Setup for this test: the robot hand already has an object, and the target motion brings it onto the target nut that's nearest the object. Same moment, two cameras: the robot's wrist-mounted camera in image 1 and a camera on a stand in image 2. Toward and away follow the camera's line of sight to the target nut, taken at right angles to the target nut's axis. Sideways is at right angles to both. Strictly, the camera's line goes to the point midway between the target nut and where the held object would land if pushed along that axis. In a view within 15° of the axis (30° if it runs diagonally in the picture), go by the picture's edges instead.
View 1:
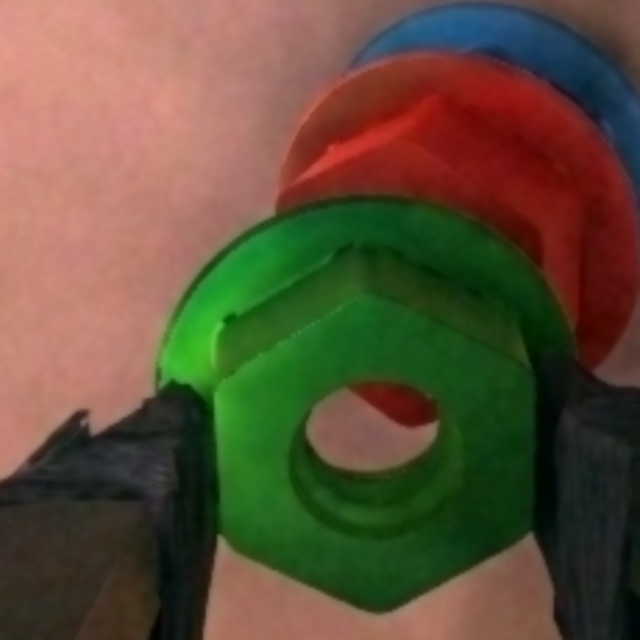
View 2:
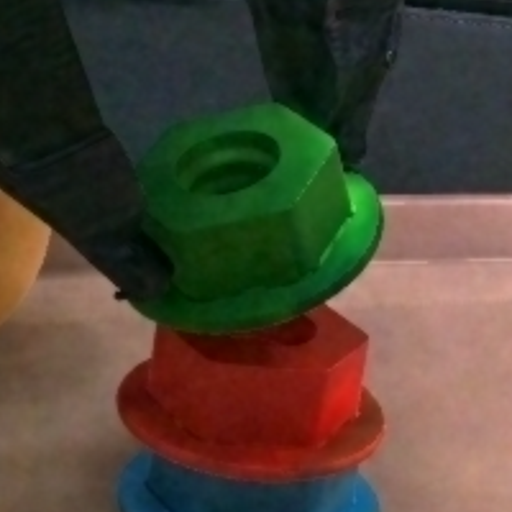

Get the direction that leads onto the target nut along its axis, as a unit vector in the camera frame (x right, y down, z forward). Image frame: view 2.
[-0.18, 0.93, 0.31]
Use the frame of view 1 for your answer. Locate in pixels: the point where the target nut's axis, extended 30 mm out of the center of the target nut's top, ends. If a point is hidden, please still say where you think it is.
(246, 453)
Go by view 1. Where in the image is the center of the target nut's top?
(403, 290)
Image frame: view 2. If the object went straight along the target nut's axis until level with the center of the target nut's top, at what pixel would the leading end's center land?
(242, 306)
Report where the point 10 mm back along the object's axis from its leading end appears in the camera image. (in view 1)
(374, 443)
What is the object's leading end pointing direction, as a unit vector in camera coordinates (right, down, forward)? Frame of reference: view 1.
[-0.01, -0.37, 0.93]
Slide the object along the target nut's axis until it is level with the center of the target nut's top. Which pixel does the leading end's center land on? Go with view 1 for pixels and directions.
(404, 348)
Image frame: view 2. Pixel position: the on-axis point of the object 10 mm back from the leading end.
(233, 182)
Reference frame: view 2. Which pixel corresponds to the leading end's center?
(251, 245)
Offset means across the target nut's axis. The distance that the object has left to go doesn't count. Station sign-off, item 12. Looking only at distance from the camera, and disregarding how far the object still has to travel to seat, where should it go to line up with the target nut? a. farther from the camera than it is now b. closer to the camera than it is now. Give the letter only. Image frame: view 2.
b
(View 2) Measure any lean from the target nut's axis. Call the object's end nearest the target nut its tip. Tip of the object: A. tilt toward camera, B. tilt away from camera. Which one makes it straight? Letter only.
A
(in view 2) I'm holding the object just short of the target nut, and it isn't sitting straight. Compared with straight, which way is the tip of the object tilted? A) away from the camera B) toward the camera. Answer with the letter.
A
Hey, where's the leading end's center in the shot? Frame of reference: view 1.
(366, 391)
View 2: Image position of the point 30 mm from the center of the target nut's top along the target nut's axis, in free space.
(299, 95)
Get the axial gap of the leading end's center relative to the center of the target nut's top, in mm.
8.4
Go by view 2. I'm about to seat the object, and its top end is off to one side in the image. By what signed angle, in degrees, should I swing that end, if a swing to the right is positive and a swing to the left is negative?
19°
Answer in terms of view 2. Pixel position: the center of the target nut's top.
(265, 323)
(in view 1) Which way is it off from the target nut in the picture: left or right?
Right
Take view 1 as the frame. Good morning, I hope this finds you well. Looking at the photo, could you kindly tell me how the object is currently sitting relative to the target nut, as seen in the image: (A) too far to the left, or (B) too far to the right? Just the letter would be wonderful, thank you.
B
